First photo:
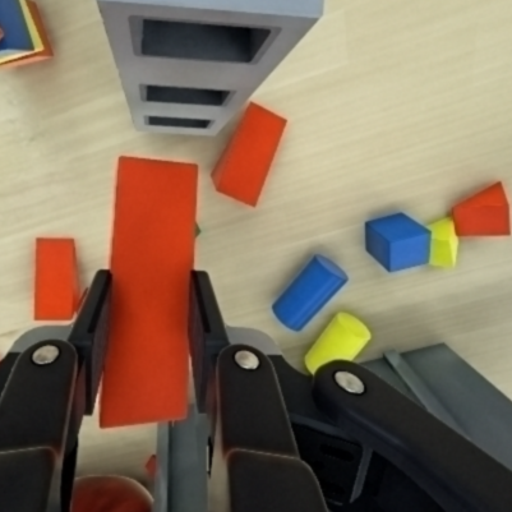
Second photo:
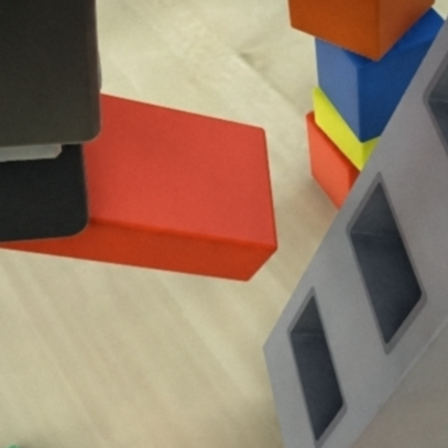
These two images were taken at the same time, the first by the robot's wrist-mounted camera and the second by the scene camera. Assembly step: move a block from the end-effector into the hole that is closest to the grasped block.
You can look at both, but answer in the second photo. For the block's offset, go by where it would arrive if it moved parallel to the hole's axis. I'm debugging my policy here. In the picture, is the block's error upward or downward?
Upward
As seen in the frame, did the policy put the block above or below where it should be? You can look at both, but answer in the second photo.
Above
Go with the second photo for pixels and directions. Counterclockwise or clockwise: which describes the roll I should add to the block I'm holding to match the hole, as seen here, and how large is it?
Counterclockwise, 12°.
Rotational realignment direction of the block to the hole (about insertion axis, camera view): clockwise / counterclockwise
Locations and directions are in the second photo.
counterclockwise
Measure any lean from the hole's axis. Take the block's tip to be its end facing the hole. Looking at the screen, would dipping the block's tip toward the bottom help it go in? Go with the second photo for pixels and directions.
No
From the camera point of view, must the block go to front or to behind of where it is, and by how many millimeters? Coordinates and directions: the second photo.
To front, 5.4 mm
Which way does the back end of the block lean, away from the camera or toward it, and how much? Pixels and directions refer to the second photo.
Toward the camera, 3 degrees.
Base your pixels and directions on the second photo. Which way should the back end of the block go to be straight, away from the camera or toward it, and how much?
Away from the camera, 3 degrees.
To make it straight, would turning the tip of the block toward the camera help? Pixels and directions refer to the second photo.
Yes
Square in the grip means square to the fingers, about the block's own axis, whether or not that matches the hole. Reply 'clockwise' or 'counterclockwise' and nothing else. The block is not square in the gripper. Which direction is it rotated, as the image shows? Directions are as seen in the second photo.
clockwise
